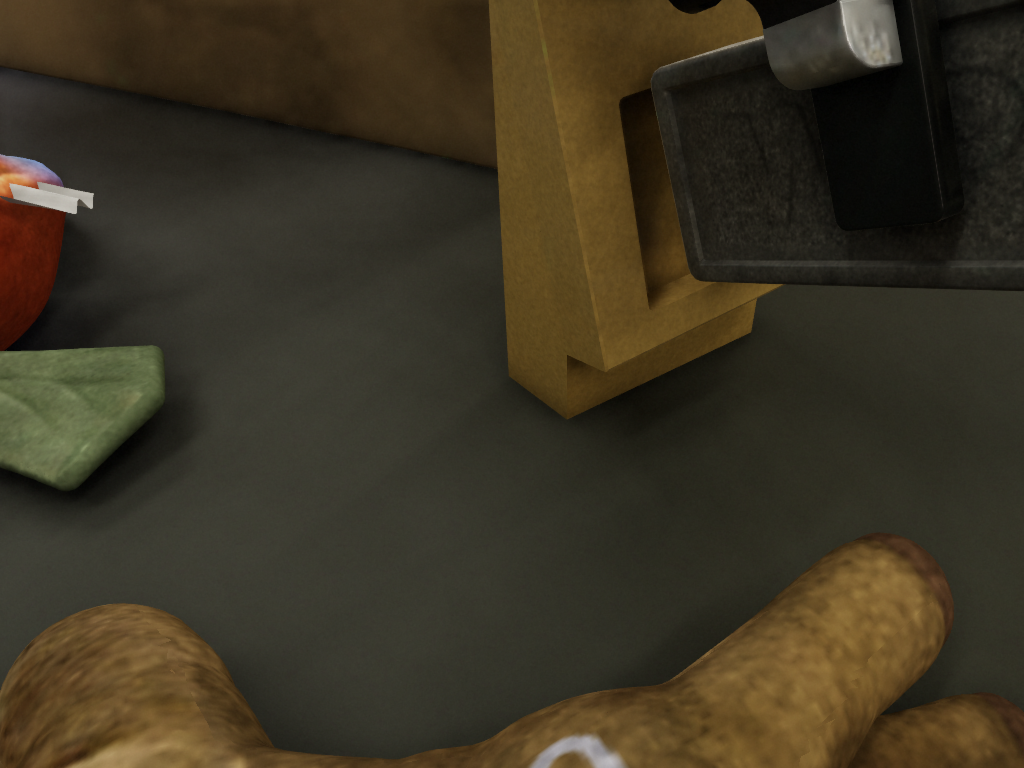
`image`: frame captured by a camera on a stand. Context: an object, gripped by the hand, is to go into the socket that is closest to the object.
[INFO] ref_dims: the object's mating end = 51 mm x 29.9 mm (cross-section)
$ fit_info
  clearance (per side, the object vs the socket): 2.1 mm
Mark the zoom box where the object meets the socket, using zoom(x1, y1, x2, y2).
zoom(484, 0, 1024, 540)
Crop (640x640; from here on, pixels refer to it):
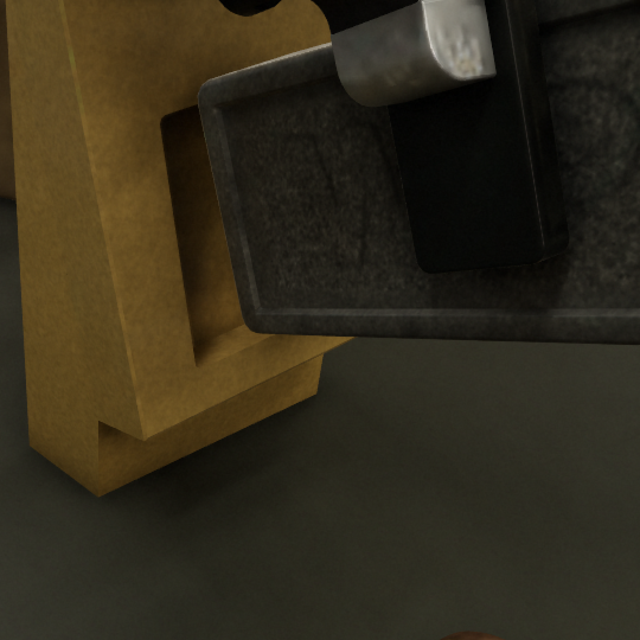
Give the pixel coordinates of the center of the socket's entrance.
(238, 226)
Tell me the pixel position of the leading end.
(266, 195)
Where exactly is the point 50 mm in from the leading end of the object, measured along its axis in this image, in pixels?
(483, 168)
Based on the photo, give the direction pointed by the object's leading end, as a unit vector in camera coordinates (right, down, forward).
[-0.53, -0.13, 0.84]
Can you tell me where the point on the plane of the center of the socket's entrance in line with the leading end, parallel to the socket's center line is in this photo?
(239, 192)
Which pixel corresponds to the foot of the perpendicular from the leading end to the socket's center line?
(265, 230)
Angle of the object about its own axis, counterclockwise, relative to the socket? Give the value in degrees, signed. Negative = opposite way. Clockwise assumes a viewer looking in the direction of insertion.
-1
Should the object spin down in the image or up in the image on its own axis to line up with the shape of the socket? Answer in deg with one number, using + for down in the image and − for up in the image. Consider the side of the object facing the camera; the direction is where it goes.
1
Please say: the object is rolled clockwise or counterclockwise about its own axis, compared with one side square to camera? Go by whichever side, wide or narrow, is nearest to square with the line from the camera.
Counterclockwise
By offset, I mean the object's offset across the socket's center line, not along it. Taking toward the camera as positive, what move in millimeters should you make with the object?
-1.3 mm
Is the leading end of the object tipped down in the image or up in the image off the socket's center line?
Down
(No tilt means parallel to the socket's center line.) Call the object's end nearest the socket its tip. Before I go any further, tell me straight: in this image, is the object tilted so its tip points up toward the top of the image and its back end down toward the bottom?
No
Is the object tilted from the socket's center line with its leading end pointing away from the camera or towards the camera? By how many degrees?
Towards, 1°
